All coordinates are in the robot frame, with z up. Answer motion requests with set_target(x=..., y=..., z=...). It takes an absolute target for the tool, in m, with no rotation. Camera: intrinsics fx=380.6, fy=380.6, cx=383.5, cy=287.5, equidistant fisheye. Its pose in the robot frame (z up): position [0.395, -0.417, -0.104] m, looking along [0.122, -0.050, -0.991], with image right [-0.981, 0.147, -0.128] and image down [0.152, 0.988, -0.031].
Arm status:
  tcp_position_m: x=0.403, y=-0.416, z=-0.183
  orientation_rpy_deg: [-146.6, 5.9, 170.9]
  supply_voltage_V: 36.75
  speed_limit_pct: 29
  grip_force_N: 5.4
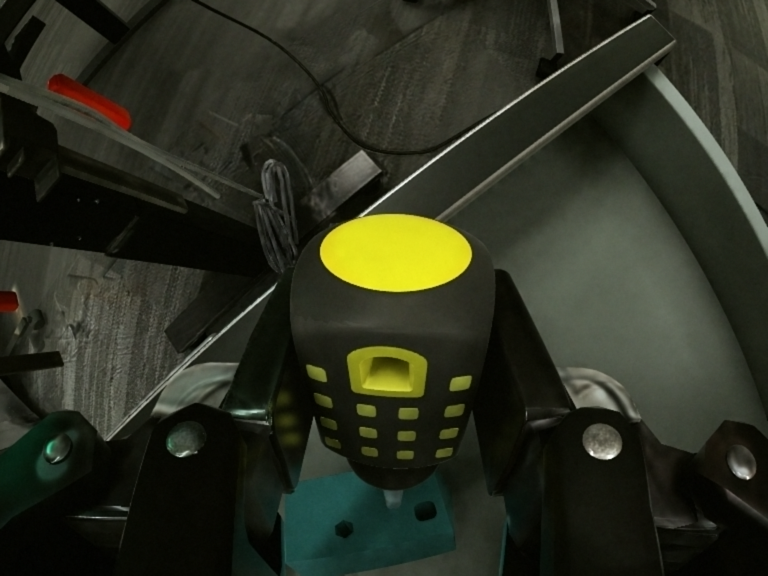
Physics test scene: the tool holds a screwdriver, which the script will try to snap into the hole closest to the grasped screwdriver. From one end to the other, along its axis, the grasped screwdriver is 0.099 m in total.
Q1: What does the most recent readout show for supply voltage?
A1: 36.75 V
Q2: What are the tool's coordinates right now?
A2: x=0.403, y=-0.416, z=-0.183
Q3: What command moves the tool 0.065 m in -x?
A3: set_target(x=0.338, y=-0.416, z=-0.183)
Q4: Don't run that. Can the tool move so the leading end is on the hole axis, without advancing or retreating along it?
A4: set_target(x=0.394, y=-0.418, z=-0.185)
